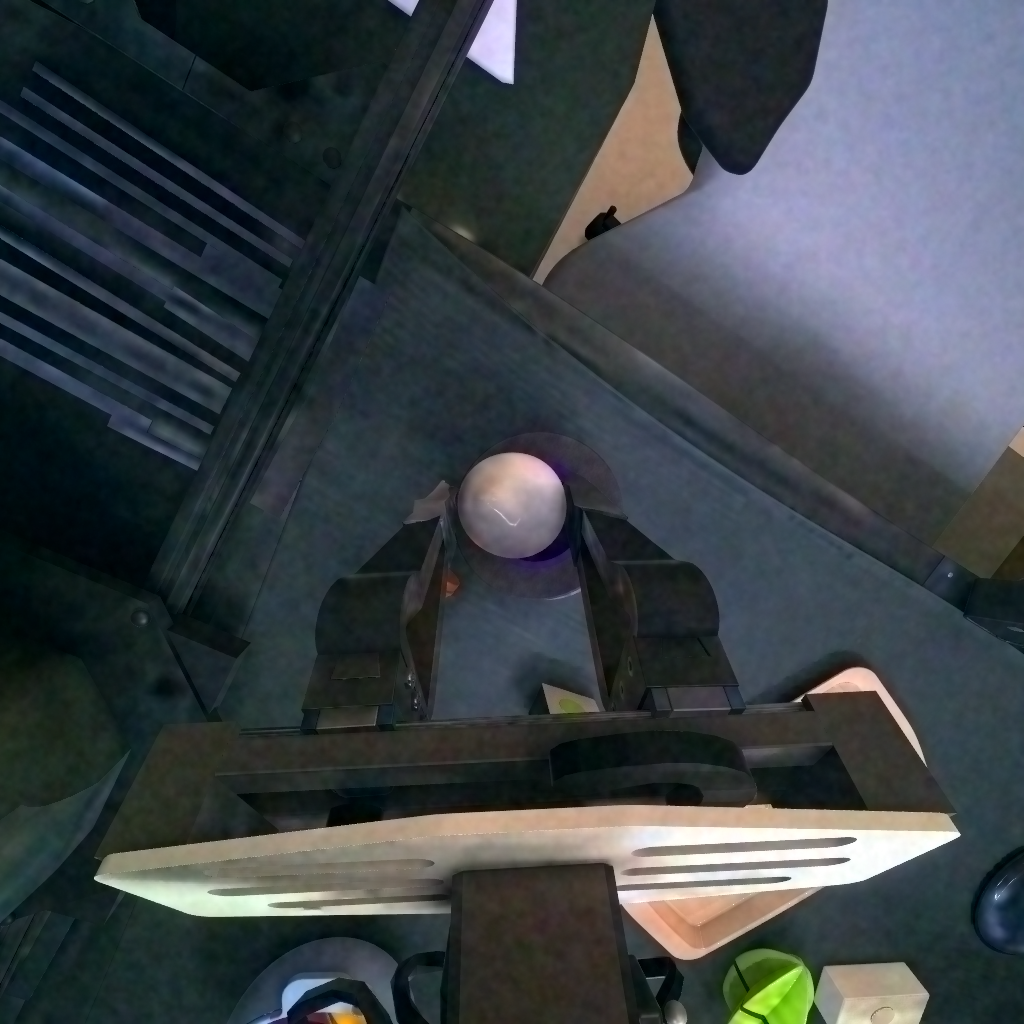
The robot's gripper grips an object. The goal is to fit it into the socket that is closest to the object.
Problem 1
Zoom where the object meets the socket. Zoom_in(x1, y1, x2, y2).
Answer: zoom_in(420, 390, 650, 620)
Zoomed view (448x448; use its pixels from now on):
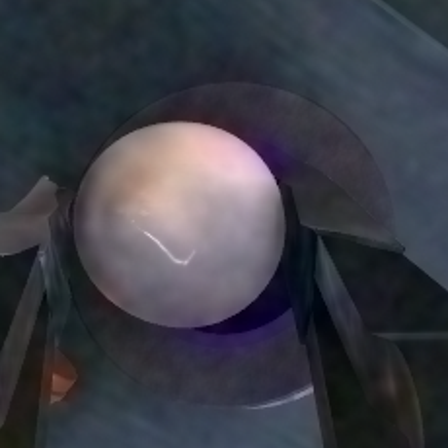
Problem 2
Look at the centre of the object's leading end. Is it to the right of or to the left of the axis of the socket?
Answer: left
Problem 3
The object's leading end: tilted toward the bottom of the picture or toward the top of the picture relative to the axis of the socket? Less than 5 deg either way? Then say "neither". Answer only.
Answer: up
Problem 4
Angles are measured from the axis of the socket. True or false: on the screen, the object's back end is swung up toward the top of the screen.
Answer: False
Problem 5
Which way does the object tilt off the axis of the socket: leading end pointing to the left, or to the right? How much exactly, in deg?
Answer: 8 deg right
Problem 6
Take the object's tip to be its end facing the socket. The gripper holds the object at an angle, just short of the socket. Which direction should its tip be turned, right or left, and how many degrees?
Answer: Left, 8 degrees
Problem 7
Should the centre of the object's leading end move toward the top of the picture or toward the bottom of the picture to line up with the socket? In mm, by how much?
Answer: 0 mm
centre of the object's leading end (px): (187, 225)
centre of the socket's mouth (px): (224, 239)
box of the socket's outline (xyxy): [132, 147, 319, 334]
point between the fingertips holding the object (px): (175, 188)
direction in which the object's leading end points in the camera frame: [0.31, 0.06, 0.95]
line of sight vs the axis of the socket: 13 deg
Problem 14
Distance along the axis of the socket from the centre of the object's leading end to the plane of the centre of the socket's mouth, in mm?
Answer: Can't tell exactly when looking along the axis: roughly 7 to 27 mm. A side view would help.
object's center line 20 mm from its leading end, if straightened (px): (166, 203)
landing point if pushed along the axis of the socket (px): (202, 241)
